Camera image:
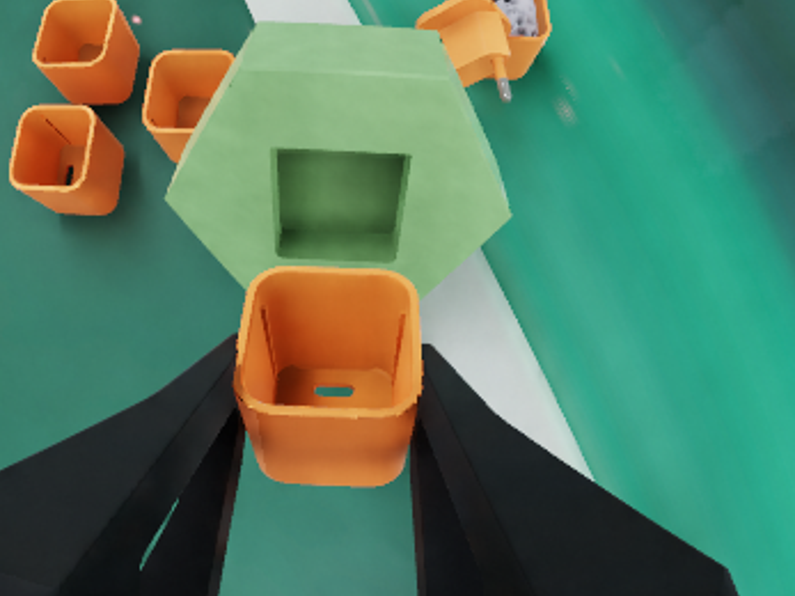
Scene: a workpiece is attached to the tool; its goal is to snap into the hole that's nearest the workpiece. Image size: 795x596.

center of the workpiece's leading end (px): (334, 320)
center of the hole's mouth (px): (337, 210)
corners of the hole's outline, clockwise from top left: (269, 147), (411, 154), (396, 263), (274, 257)
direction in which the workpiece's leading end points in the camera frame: [0.01, -0.64, 0.77]
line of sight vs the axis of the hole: 41°
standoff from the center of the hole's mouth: 33.8 mm
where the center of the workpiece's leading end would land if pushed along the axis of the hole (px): (339, 215)
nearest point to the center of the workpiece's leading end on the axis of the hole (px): (332, 314)
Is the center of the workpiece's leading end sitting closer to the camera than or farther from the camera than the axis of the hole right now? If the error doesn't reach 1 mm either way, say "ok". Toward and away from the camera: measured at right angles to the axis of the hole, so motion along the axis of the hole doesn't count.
farther
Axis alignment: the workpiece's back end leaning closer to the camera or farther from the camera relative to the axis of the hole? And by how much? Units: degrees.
farther, 2°
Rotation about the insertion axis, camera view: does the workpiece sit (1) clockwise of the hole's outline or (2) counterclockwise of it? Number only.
2
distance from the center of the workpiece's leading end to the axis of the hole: 1.9 mm
